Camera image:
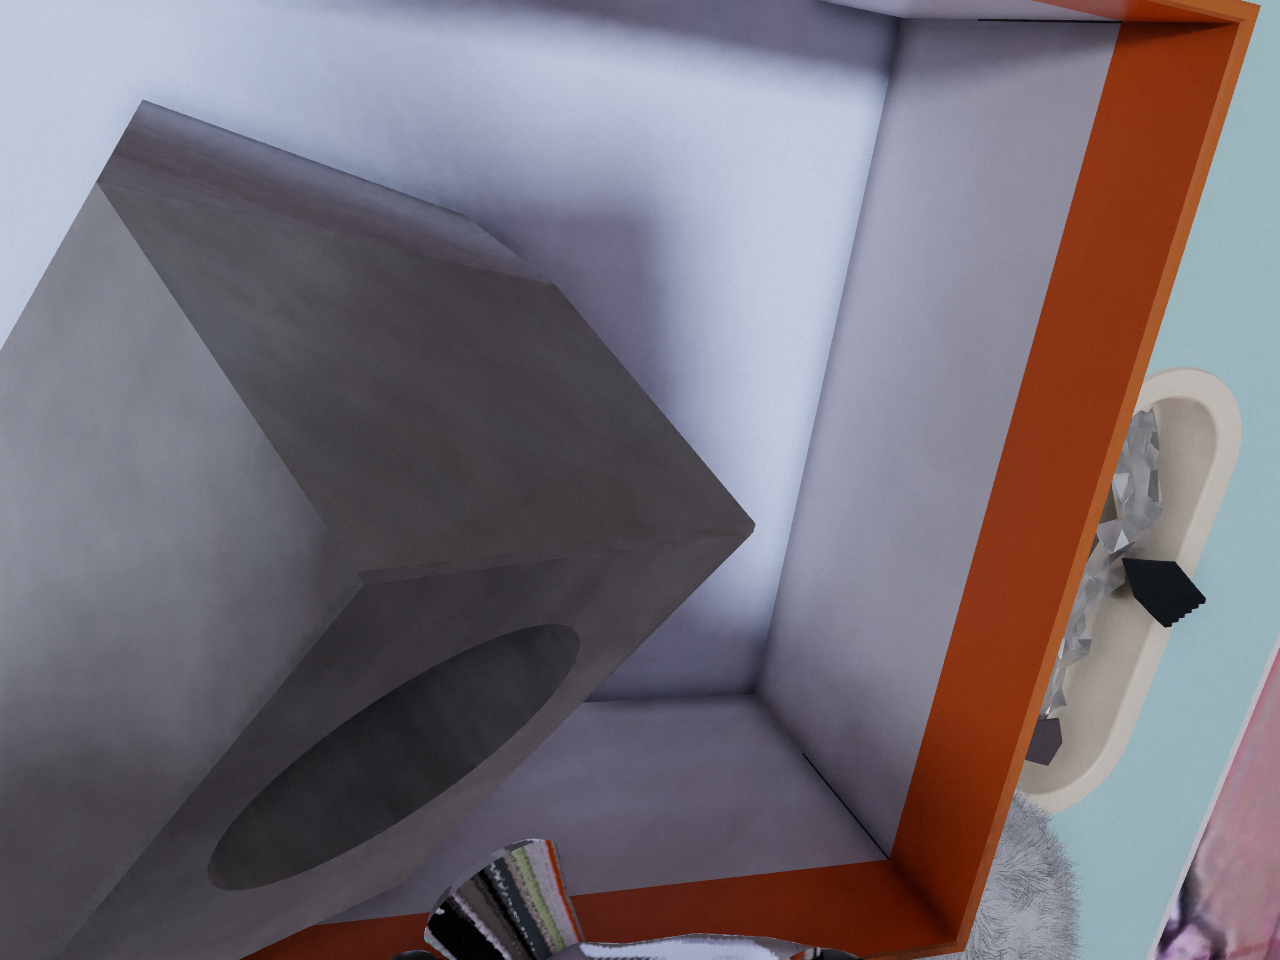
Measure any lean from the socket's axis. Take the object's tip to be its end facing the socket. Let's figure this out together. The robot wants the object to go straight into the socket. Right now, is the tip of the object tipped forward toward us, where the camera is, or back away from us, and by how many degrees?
Back away from us, 10 degrees.

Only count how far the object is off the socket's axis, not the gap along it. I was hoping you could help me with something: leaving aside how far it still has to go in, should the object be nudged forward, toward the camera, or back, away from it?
forward

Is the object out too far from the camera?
Yes

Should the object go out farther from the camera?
No
